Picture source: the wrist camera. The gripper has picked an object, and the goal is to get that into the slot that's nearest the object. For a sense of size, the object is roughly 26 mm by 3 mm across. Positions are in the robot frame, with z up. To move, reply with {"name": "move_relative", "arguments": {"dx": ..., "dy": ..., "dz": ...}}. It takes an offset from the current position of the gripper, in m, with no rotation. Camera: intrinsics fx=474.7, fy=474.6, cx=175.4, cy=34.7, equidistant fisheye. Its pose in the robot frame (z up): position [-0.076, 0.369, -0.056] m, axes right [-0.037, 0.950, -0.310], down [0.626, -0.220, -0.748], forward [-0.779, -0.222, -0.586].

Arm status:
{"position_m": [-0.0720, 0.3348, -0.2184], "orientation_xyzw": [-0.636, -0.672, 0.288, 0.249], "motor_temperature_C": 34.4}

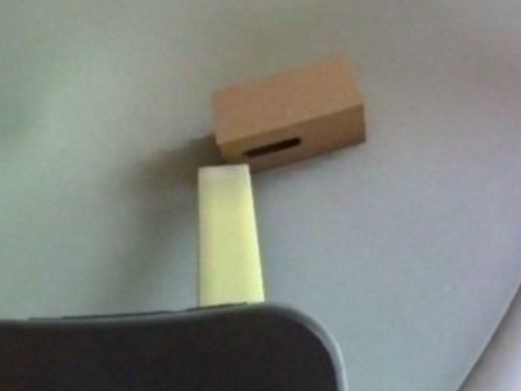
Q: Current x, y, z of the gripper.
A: [-0.0720, 0.3348, -0.2184]

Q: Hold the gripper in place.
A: {"name": "move_relative", "arguments": {"dx": 0.0000, "dy": 0.0000, "dz": 0.0000}}
